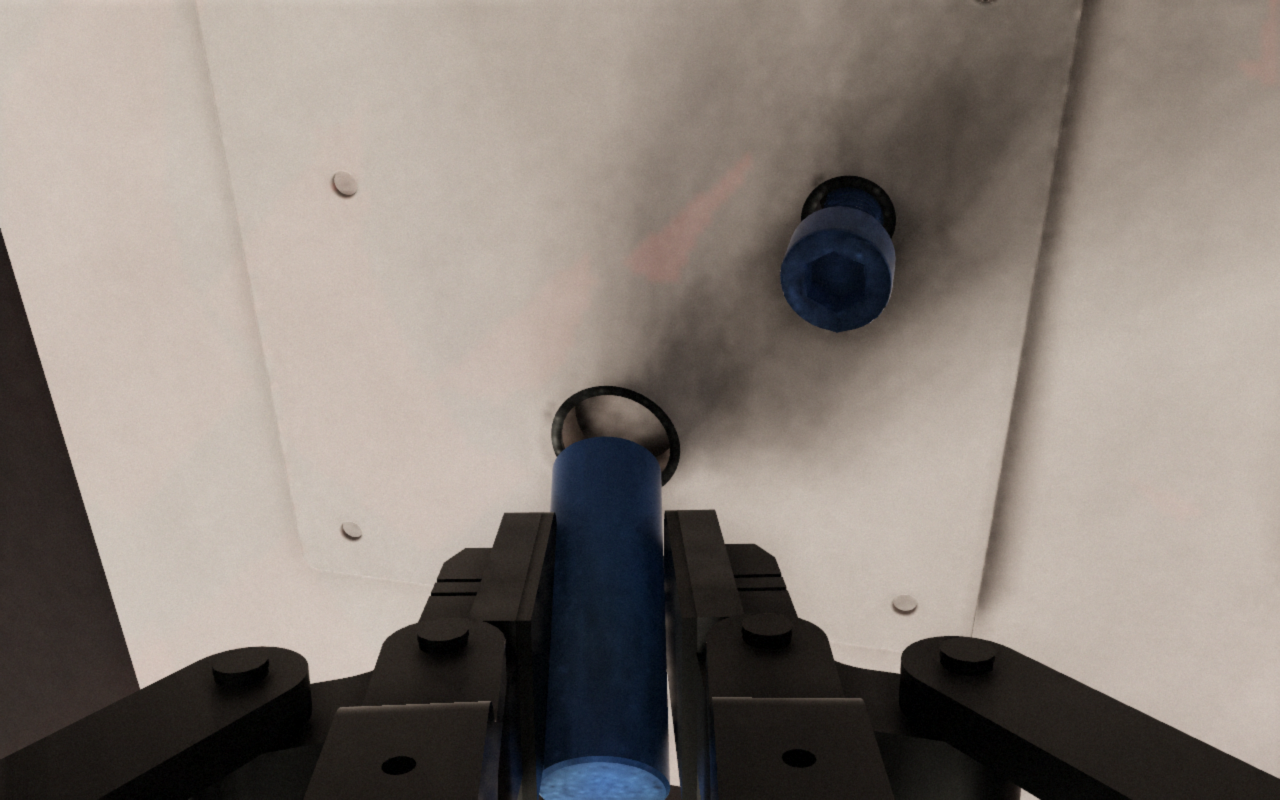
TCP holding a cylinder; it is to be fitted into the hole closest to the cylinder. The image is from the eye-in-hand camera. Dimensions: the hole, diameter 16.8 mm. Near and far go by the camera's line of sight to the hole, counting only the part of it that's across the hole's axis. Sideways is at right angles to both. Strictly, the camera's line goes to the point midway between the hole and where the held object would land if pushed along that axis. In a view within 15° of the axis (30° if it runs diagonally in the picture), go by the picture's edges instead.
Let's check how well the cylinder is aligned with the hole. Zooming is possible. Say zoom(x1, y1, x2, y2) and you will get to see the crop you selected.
zoom(320, 250, 870, 800)
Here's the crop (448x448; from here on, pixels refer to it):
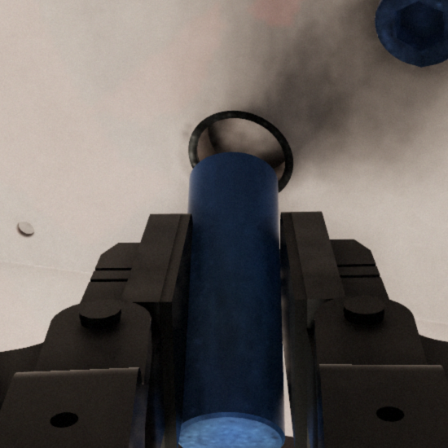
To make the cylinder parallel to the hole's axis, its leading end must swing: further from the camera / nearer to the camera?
further
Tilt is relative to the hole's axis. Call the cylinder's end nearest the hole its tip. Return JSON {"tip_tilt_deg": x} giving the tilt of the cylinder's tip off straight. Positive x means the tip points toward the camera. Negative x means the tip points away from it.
{"tip_tilt_deg": 11}
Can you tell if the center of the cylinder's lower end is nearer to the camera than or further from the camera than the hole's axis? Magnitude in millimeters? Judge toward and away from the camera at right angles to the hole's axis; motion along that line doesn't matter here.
further, 2 mm
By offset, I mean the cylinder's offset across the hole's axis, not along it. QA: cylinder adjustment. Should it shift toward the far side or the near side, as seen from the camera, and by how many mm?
Near side, 2 mm
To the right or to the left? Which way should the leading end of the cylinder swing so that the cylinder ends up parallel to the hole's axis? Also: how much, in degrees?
right, 17 degrees
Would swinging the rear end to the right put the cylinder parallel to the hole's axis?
no
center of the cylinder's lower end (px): (233, 179)
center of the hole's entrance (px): (240, 157)
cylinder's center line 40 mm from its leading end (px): (230, 382)
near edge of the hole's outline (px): (255, 122)
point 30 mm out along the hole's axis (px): (195, 258)
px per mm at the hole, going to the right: 5.5
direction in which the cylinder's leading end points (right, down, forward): [-0.01, -0.72, 0.69]
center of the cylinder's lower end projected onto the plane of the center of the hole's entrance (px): (239, 165)
